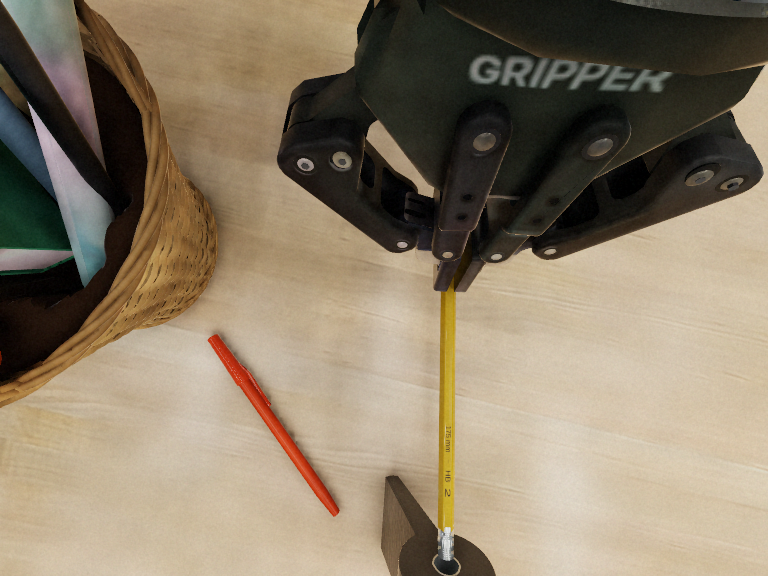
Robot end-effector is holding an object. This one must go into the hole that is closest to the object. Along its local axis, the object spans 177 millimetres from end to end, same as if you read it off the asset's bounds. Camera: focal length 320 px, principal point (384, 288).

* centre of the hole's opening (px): (446, 564)
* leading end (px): (445, 554)
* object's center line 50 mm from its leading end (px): (446, 444)
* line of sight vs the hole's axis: 53 degrees
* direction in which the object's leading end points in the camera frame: [-0.03, 0.99, -0.13]
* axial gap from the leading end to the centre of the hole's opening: 5 mm
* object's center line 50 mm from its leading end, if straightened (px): (452, 448)
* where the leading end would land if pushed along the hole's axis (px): (445, 565)
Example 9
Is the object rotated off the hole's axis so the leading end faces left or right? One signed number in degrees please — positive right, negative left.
3
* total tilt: 5 degrees
